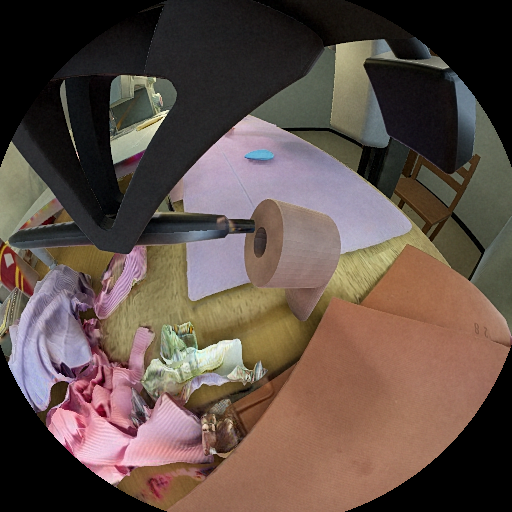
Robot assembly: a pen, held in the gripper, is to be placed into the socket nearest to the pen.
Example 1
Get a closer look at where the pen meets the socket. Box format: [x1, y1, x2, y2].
[150, 150, 290, 290]
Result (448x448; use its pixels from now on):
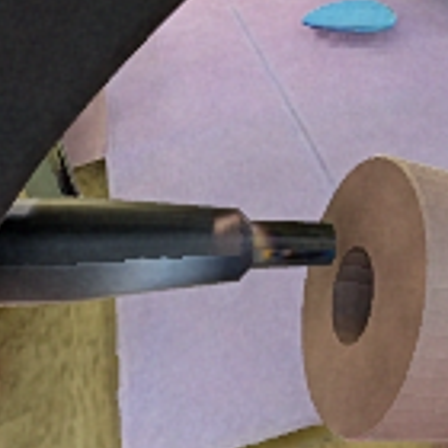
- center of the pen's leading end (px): [330, 244]
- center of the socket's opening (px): [351, 295]
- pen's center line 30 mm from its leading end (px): [83, 245]
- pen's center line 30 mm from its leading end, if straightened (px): [83, 209]
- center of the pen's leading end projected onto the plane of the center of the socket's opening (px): [366, 249]
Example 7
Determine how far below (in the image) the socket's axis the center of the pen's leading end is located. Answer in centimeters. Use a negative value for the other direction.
-0.61
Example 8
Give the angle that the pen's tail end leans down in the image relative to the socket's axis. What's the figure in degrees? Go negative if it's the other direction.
8
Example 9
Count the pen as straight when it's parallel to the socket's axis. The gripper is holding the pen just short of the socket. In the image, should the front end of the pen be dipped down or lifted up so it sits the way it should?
down
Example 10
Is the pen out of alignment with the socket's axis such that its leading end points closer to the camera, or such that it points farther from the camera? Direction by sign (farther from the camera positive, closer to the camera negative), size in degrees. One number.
-7
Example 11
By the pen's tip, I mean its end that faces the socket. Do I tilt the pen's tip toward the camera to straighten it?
No.
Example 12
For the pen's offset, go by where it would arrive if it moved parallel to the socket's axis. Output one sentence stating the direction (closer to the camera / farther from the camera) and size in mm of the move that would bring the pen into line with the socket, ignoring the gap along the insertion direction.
Move it 2.5 mm farther from the camera.
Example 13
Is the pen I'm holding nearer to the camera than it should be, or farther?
It's nearer than it should be.
